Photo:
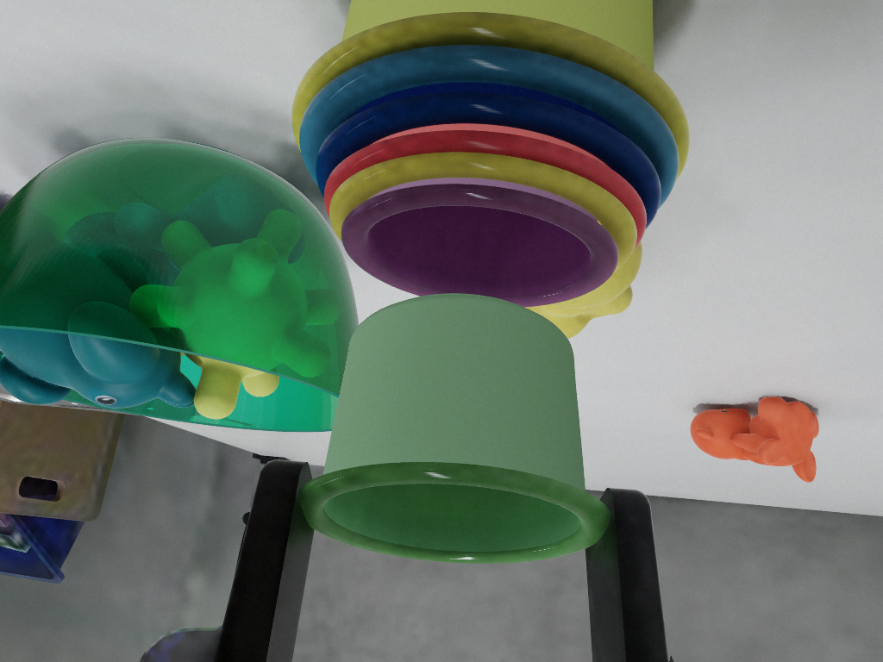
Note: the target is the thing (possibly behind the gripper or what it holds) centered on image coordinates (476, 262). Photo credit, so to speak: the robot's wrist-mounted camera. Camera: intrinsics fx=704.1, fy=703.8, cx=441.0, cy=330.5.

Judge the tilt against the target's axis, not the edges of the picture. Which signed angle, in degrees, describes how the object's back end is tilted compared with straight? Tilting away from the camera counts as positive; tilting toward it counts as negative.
-13°
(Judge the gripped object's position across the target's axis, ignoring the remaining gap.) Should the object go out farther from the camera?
Yes
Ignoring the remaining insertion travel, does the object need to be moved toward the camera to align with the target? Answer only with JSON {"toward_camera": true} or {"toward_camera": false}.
{"toward_camera": false}
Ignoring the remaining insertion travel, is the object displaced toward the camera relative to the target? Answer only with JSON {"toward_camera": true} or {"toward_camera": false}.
{"toward_camera": true}
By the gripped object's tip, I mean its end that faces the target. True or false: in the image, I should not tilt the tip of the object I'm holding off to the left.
True
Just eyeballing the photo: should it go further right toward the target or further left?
It should go further right.
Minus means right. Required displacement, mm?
-1 mm
